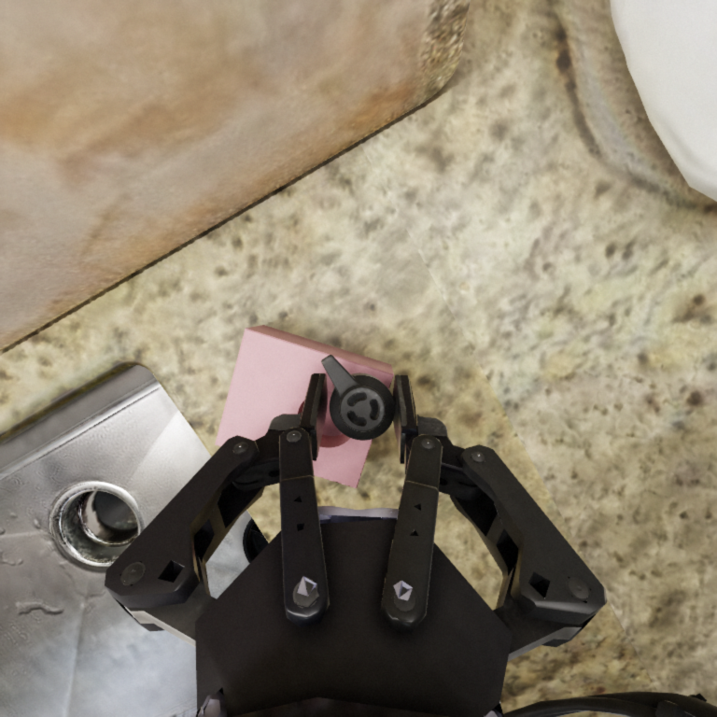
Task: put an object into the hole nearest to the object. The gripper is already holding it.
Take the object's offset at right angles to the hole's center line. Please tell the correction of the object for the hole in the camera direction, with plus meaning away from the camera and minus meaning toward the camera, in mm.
+15.5 mm
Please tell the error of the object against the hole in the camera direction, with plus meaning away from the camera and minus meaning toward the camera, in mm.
-15.5 mm
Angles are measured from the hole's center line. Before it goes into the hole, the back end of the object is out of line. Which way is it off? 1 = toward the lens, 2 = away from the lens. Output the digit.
1
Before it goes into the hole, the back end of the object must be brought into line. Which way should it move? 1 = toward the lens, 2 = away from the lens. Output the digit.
2
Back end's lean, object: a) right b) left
a
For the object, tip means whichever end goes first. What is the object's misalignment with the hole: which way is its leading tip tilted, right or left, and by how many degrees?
Left, 2 degrees
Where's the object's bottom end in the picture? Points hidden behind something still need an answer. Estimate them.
(360, 401)
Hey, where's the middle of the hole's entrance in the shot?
(327, 419)
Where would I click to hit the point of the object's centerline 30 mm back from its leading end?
(363, 408)
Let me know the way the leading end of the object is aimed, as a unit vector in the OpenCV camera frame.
[-0.04, 0.02, 1.00]
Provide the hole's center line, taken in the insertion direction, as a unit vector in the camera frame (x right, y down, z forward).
[0.04, -0.14, 0.99]
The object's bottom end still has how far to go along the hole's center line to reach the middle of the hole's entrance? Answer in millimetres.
3.3 mm
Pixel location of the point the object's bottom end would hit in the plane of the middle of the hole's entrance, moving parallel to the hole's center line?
(360, 400)
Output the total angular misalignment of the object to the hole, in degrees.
10 deg
